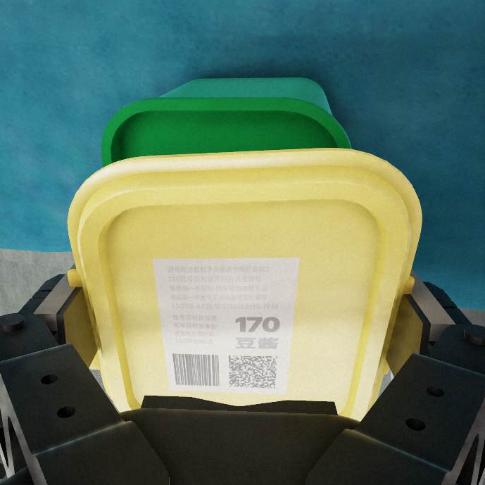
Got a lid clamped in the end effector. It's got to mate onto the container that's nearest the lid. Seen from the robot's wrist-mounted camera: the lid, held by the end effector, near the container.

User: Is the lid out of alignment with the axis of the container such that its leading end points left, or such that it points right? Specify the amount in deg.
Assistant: 11° left
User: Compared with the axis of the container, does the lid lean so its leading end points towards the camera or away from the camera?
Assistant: towards
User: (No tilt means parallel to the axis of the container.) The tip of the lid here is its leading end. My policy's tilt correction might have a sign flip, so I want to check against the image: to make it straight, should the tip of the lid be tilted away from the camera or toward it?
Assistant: The tip should be tilted away from the camera.
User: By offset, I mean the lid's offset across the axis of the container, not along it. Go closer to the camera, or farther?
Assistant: Farther.
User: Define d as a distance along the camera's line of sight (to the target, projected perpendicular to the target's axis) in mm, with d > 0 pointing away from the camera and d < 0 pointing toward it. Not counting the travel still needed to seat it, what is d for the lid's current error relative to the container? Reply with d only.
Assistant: -6
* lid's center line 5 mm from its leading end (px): (237, 332)
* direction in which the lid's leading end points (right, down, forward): [0.05, -0.61, 0.79]
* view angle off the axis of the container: 37°
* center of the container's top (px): (222, 244)
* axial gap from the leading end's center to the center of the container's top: 34 mm
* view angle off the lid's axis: 48°
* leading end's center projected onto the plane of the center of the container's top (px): (259, 240)
